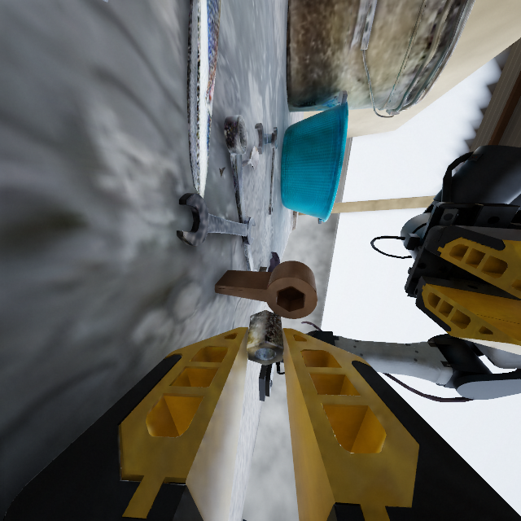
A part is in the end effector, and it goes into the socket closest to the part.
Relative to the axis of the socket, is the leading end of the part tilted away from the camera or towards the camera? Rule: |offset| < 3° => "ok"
Towards
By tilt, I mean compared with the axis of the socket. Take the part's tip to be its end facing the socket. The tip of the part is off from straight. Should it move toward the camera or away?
away
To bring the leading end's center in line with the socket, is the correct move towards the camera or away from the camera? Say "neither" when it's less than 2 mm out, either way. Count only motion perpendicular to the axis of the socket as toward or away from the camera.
Towards
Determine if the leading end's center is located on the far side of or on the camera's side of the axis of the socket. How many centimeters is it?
Far side, 0.49 cm
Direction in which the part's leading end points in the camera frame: [0.03, -0.51, 0.86]
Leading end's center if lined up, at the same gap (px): (288, 320)
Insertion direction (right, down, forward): [0.22, -0.41, 0.88]
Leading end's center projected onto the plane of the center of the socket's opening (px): (270, 301)
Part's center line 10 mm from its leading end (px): (265, 337)
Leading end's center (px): (265, 321)
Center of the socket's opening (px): (290, 299)
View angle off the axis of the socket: 38°
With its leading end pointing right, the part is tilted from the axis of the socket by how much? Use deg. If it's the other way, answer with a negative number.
-11
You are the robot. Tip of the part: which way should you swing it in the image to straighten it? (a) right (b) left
a
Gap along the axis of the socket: 1.87 cm
